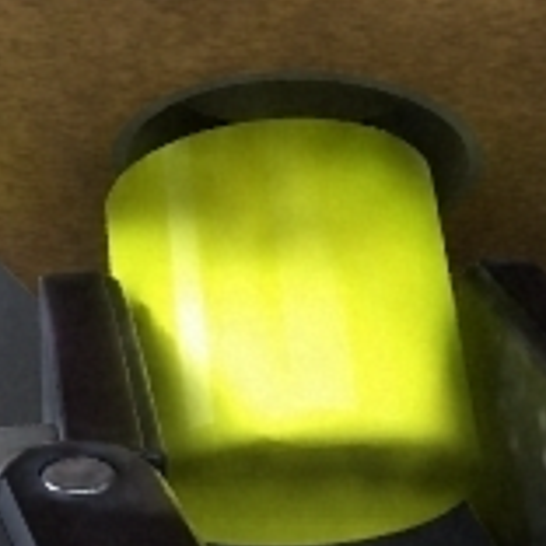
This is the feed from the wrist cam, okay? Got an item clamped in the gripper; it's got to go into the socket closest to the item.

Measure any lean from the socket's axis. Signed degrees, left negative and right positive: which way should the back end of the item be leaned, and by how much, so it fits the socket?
-6.6°
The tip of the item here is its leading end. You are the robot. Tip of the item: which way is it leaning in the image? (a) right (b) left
b
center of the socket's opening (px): (294, 166)
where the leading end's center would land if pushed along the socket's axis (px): (266, 176)
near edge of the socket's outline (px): (295, 79)
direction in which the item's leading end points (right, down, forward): [-0.02, -0.84, 0.54]
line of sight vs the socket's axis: 61.4 degrees
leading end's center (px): (266, 197)
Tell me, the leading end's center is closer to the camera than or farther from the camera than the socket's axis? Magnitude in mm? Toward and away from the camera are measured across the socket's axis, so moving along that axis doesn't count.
2.1 mm farther
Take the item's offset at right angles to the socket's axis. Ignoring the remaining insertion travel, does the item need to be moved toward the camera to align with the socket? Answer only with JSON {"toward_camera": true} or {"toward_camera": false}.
{"toward_camera": true}
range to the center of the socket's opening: 17.7 cm
